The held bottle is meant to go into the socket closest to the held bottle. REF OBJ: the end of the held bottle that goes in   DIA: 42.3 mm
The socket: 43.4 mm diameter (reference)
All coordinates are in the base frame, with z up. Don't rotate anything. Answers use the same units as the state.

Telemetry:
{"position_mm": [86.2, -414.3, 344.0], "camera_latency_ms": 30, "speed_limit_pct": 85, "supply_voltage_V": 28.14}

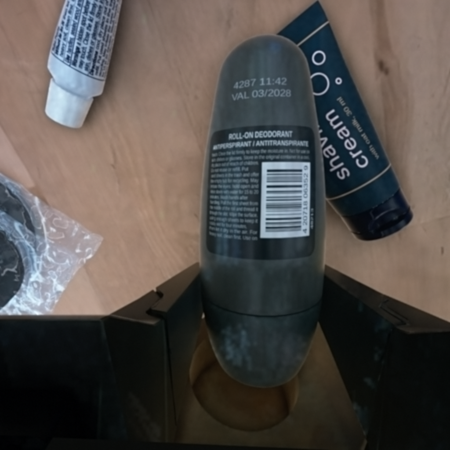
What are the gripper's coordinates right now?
[86.2, -414.3, 344.0]
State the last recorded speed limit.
85%
